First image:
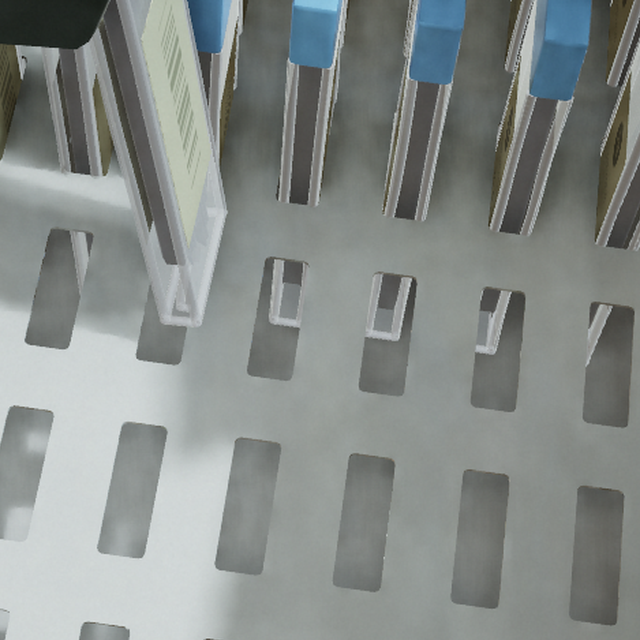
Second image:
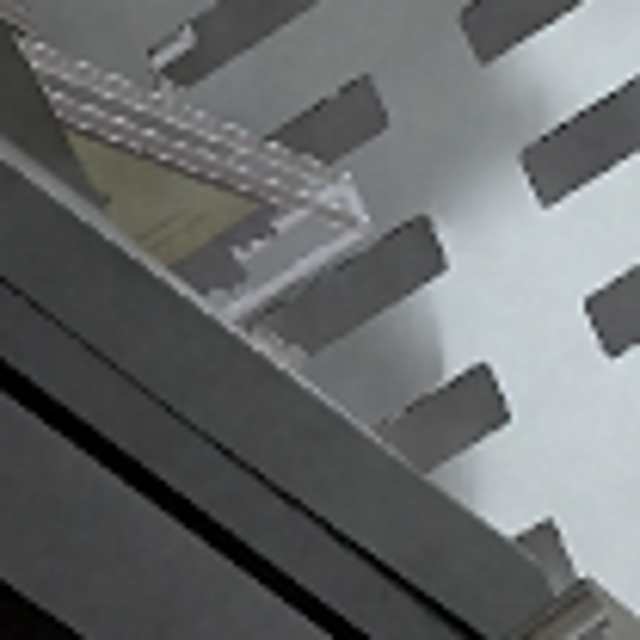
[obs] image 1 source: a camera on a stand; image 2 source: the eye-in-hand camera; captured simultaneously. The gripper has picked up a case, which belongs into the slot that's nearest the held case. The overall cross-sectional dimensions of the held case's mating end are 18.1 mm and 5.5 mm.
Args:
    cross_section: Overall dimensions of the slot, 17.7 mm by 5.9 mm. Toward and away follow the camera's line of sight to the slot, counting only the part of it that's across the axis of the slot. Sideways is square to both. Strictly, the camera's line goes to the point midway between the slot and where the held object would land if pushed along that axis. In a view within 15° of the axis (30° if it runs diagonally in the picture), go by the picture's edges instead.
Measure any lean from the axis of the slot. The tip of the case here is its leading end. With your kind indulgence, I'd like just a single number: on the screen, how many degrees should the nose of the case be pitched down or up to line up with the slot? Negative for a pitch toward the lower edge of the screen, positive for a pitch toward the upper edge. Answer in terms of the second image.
-6°
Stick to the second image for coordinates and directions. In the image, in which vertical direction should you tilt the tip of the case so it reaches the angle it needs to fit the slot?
Down
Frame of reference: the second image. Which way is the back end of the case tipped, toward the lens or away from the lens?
Toward the lens
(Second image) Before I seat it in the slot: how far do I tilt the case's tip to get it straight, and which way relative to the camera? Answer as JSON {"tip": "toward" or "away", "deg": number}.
{"tip": "toward", "deg": 5}
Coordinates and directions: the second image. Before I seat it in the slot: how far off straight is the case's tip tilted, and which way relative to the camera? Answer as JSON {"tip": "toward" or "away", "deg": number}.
{"tip": "away", "deg": 5}
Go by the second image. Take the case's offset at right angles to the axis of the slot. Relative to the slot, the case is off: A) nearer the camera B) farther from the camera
B
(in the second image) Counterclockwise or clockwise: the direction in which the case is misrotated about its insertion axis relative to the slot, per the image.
clockwise
